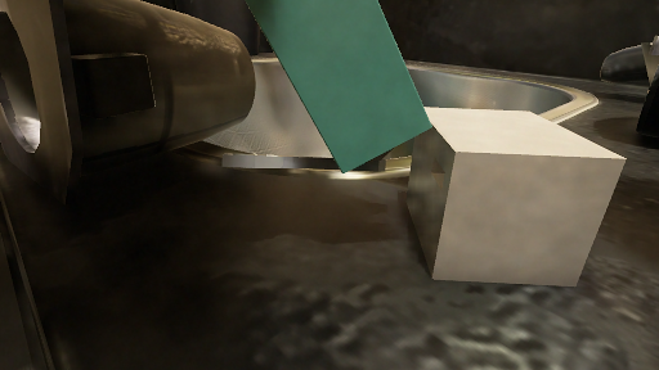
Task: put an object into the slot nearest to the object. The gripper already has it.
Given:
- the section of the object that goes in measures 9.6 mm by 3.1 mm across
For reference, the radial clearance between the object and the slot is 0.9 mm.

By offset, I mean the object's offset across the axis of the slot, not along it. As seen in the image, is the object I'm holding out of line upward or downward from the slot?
upward

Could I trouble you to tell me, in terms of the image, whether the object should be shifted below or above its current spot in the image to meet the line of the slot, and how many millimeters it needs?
Below, 1.2 mm

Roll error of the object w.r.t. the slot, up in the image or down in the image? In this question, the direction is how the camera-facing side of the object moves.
up

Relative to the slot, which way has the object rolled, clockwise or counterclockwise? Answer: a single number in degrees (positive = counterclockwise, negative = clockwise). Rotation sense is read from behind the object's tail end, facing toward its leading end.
19

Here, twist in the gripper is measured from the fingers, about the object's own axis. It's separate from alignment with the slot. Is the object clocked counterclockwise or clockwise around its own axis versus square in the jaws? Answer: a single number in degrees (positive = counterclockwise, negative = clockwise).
13

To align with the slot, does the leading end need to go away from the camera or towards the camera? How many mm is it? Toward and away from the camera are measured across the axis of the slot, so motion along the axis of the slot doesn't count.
towards, 5.7 mm

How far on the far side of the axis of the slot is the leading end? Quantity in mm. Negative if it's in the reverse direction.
5.7
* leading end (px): x=384, y=165
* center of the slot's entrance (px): x=437, y=172
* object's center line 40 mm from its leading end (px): x=238, y=159
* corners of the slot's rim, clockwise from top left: x=434, y=155, x=444, y=172, x=441, y=190, x=431, y=172
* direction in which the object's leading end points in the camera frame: [1.00, 0.04, -0.02]
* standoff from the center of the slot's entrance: 12.7 mm
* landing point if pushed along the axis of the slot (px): x=432, y=167
